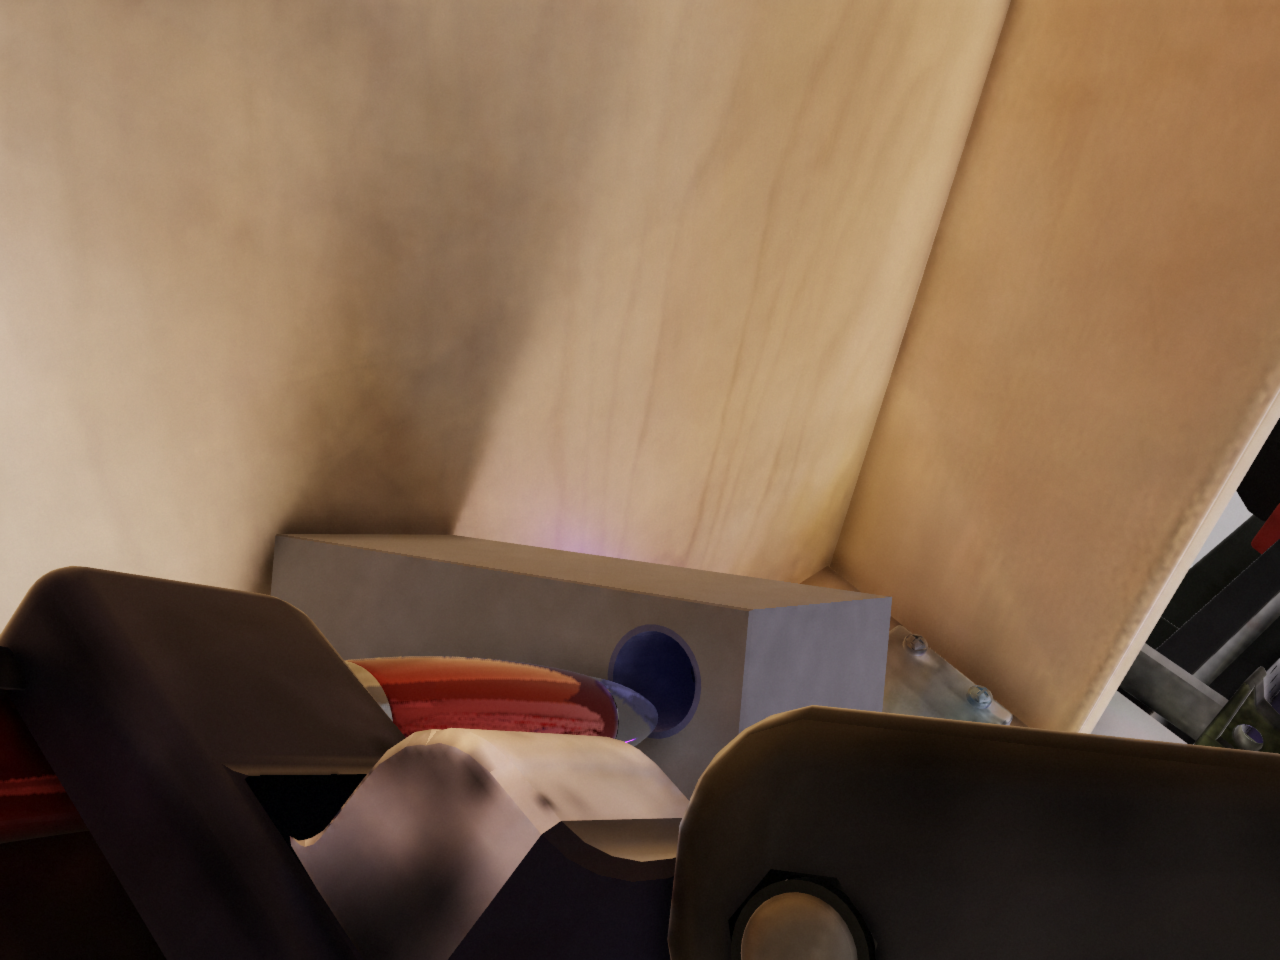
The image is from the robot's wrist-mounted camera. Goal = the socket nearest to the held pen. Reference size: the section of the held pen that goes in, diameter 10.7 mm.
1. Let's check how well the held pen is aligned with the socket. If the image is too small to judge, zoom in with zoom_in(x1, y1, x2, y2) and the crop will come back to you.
zoom_in(350, 520, 750, 920)
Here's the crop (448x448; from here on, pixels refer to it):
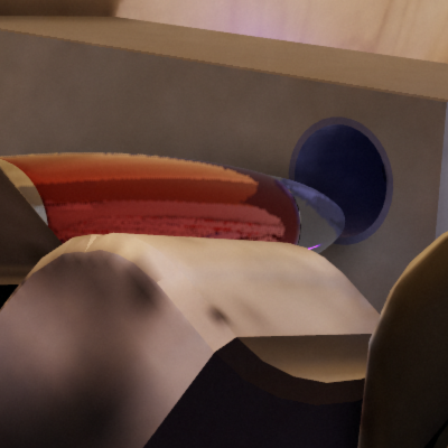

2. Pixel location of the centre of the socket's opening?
(339, 180)

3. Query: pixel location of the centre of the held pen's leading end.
(330, 220)

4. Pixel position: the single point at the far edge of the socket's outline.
(295, 189)

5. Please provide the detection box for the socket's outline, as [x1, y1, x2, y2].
[294, 124, 386, 236]

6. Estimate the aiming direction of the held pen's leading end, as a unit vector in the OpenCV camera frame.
[0.49, 0.14, 0.86]

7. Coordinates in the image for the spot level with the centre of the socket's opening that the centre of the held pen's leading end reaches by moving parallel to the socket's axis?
(341, 218)

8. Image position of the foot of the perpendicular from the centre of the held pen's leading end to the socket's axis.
(329, 182)

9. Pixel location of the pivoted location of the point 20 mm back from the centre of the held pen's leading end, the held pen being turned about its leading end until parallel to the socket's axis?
(210, 245)

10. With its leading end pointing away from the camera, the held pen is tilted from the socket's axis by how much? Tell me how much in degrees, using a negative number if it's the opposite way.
7

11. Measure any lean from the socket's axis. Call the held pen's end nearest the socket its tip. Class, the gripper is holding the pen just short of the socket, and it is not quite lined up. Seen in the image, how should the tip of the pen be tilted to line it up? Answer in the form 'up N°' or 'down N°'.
up 4°

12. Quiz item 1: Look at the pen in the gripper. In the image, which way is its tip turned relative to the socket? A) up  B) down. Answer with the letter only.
B
